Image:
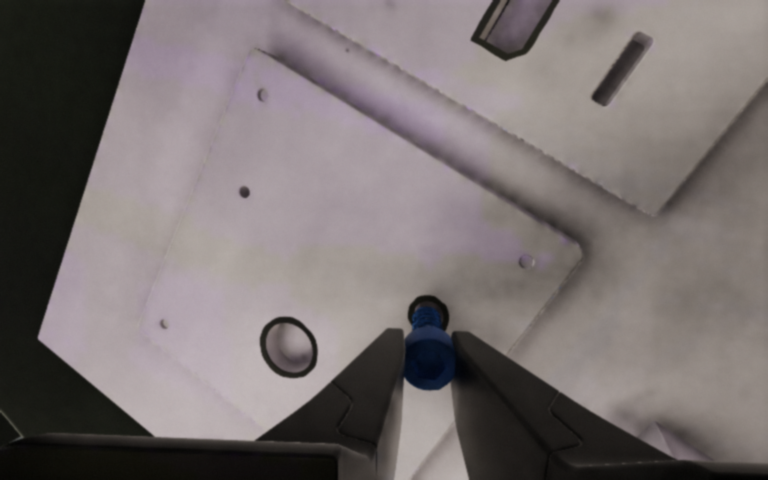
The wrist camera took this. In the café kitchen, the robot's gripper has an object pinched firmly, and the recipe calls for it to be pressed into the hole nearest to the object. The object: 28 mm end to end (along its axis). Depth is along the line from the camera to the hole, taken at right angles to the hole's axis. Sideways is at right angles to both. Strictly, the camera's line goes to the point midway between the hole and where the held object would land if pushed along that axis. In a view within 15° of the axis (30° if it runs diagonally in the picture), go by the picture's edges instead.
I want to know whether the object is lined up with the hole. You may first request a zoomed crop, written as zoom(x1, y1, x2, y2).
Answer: zoom(370, 290, 470, 390)
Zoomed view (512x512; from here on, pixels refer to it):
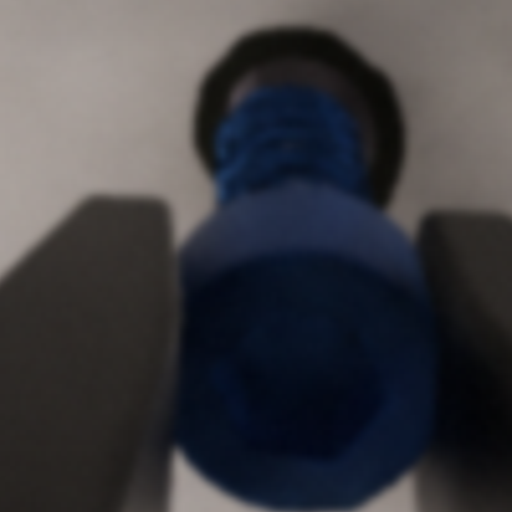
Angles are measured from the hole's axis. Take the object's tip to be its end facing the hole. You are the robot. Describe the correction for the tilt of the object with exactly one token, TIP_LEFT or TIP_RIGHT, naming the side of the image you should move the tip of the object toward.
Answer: TIP_RIGHT
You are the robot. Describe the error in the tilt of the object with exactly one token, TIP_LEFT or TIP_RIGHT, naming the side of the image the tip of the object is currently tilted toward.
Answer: TIP_LEFT
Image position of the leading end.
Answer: (289, 150)
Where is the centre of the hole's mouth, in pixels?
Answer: (297, 134)
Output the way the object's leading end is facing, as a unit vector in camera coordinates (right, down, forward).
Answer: [0.07, -0.20, 0.98]
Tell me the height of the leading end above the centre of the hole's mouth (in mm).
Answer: 2.0 mm
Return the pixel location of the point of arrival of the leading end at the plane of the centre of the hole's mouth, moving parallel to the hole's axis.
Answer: (296, 137)
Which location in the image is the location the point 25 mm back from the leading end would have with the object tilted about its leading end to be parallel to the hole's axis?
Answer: (177, 342)
